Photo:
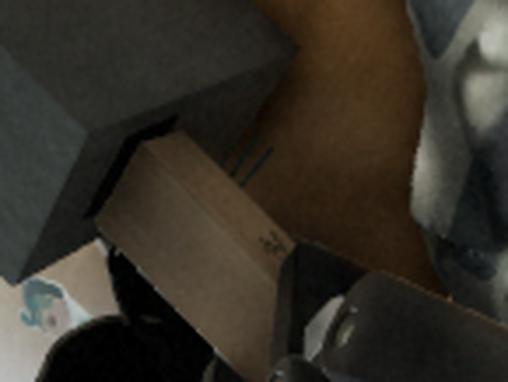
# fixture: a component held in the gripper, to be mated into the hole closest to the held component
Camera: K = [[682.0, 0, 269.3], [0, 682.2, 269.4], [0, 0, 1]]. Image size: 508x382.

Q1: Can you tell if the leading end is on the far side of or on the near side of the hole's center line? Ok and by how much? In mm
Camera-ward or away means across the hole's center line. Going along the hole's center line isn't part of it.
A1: Unclear from this view: probably between 8 mm to the near side and 3 mm to the far side. A closer look or another angle would help.

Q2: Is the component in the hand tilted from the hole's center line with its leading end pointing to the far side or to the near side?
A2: Far side

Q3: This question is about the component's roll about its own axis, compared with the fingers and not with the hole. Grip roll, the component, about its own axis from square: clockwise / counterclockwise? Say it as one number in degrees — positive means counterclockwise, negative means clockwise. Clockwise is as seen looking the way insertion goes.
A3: 5

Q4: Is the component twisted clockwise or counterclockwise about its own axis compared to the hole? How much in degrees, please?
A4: 5° clockwise
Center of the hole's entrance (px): (129, 168)
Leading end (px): (137, 176)
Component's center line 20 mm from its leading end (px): (200, 240)
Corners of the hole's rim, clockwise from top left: (126, 135), (180, 113), (132, 194), (80, 221)
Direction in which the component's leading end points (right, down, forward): [-0.70, -0.71, 0.11]
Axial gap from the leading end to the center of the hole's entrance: 2 mm
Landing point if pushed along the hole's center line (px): (129, 168)
